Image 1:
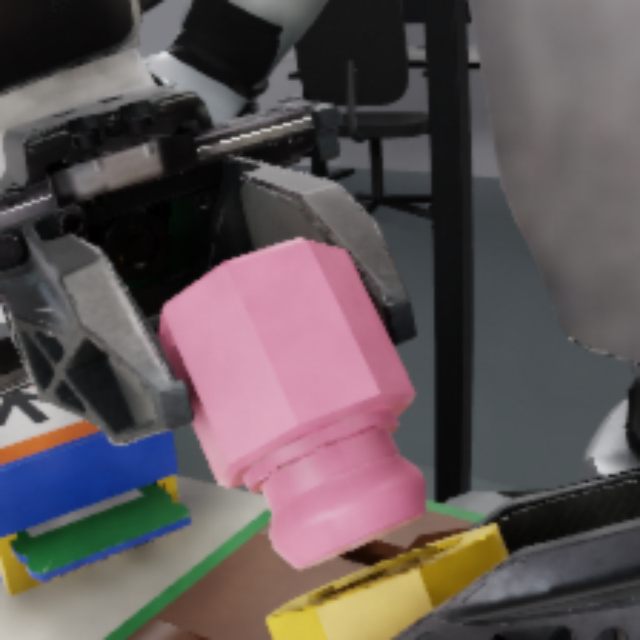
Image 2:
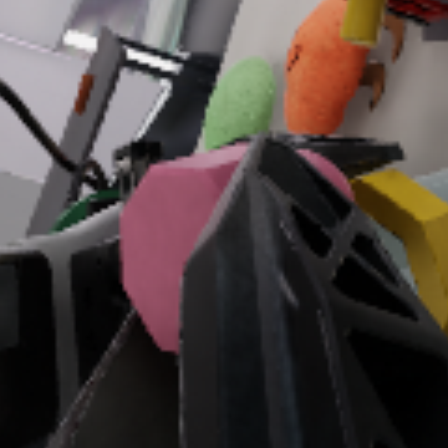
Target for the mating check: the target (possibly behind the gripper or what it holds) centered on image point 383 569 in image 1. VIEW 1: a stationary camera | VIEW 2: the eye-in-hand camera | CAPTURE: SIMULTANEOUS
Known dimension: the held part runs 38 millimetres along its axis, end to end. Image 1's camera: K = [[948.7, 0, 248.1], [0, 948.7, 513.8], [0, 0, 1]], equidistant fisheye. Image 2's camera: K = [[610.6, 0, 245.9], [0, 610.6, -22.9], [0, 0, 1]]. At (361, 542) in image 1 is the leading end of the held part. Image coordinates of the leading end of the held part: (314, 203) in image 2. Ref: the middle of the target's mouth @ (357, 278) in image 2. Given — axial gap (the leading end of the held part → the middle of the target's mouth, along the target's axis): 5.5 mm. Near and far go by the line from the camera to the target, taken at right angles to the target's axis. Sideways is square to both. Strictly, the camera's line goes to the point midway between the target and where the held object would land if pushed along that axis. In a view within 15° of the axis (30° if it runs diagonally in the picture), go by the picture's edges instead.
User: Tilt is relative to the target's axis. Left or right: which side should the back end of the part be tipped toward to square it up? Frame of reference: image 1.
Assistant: Right
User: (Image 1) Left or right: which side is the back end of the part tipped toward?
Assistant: Left
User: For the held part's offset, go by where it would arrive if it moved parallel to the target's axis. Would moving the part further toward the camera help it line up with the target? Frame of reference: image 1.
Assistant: No
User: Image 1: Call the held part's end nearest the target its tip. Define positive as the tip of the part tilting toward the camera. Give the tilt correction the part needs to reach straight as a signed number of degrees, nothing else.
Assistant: -5
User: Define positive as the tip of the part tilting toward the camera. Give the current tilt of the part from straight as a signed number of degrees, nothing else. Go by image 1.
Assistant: 5
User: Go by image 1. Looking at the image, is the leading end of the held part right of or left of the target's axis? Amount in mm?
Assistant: 1.5 mm left
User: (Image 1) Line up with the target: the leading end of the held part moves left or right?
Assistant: right
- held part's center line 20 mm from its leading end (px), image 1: (300, 405)
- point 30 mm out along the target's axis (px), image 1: (309, 380)
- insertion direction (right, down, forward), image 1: [0.36, 0.93, -0.03]
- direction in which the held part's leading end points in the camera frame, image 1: [0.39, 0.91, -0.12]
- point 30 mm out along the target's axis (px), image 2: (253, 327)
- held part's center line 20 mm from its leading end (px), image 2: (251, 230)
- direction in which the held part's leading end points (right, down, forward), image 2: [0.62, 0.06, 0.78]
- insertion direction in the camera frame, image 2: [0.68, 0.10, 0.73]
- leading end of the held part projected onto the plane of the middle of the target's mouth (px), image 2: (330, 199)
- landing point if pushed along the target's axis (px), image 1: (376, 581)
